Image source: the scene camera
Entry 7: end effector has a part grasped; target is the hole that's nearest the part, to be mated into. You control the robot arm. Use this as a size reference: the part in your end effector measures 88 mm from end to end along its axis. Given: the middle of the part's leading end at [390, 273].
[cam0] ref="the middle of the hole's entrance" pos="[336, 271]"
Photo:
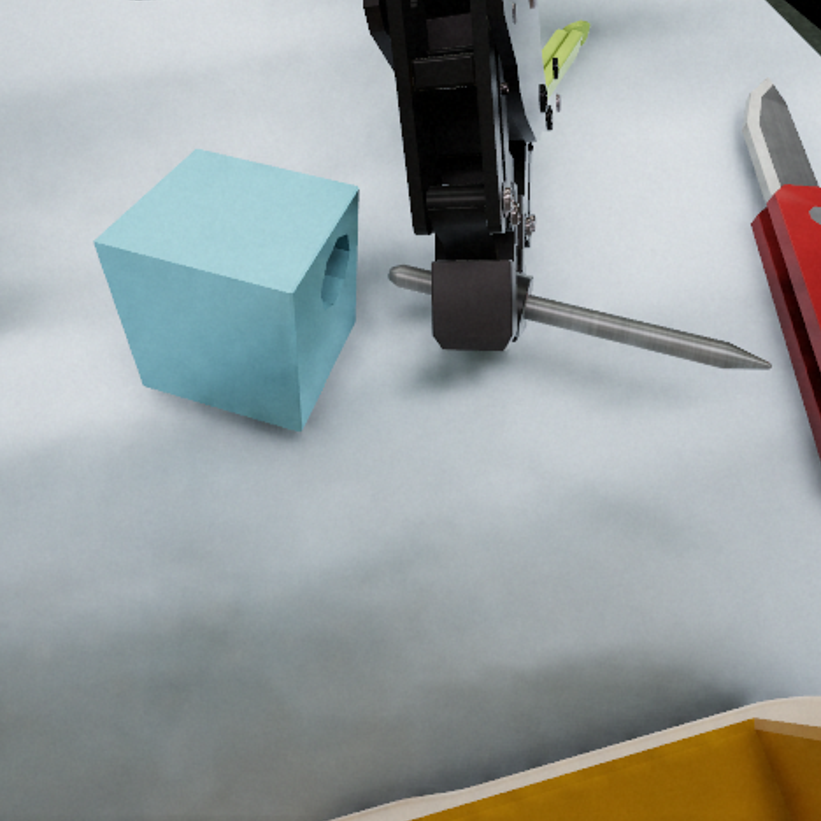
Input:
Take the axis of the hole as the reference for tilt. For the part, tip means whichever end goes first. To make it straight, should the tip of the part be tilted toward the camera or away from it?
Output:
The tip should be tilted 8° toward the camera.

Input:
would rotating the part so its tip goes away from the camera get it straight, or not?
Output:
no

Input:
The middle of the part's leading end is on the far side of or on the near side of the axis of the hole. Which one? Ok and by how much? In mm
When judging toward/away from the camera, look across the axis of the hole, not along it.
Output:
Far side, 11.8 mm

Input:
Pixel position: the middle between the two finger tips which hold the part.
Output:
[483, 351]

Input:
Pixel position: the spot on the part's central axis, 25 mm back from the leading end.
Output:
[485, 296]

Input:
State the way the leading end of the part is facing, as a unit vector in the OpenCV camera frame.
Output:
[-0.94, -0.22, 0.27]

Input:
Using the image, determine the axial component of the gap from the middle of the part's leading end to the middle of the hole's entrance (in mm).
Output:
10.4 mm

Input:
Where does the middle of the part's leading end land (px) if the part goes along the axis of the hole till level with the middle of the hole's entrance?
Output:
[351, 263]

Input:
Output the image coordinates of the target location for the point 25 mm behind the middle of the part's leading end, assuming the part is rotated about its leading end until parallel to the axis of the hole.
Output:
[486, 297]
